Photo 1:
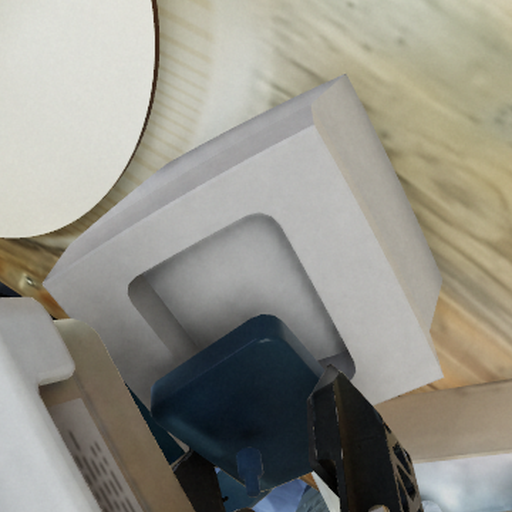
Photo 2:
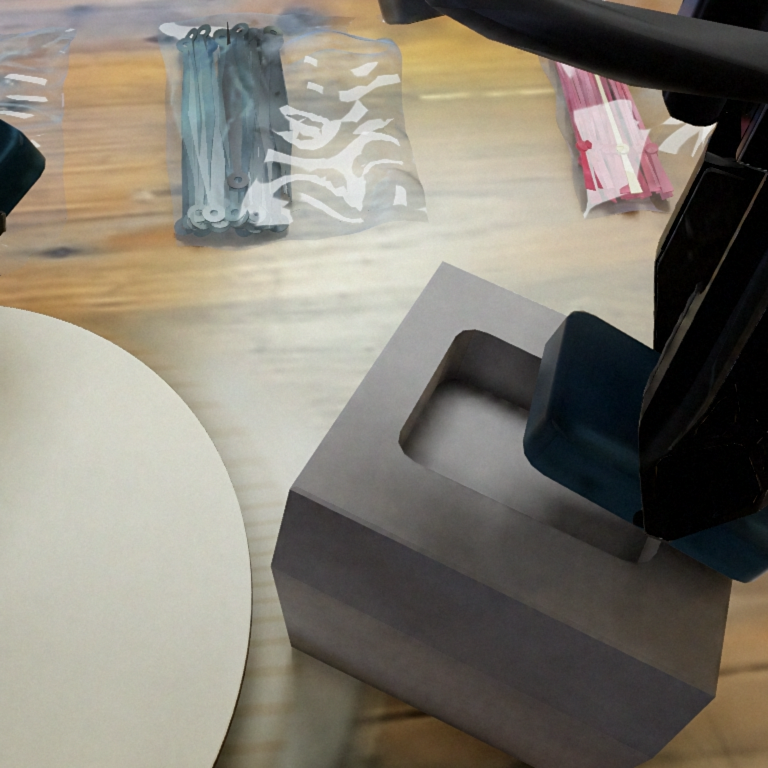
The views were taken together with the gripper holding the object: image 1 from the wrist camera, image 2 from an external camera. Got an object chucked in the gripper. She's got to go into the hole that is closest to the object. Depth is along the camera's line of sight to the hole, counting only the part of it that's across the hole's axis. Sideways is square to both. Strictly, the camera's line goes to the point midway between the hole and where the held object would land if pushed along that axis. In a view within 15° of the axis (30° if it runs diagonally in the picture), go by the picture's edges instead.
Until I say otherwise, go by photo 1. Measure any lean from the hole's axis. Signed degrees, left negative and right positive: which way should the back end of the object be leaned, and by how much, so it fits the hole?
-10°
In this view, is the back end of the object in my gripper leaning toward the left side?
No
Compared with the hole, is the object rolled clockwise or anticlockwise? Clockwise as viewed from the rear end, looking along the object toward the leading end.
anticlockwise
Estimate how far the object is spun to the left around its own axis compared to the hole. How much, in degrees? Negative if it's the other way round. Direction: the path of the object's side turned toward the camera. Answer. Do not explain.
6
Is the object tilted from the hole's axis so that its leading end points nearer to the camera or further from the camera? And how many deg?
nearer, 7 deg
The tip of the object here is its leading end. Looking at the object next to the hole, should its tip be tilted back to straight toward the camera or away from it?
Its tip should be tilted back away from the camera.
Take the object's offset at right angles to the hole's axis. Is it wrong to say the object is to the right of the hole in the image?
No
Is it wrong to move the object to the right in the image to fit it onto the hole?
Yes
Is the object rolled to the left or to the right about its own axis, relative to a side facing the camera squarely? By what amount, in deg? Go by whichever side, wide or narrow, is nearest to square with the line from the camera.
left, 29 deg
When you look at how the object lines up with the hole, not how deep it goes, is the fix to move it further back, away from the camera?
No
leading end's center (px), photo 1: [263, 403]
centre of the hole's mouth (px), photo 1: [247, 330]
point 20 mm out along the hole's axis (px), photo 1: [243, 368]
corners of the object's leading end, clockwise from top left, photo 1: [141, 389], [268, 305], [371, 416], [259, 477]
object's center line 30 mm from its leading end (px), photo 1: [276, 480]
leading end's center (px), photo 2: [651, 457]
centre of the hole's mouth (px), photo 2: [555, 438]
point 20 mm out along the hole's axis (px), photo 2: [587, 379]
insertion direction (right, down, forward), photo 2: [-0.22, 0.69, 0.69]
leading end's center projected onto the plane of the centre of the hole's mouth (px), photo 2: [630, 489]
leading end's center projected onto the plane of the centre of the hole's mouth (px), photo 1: [265, 381]
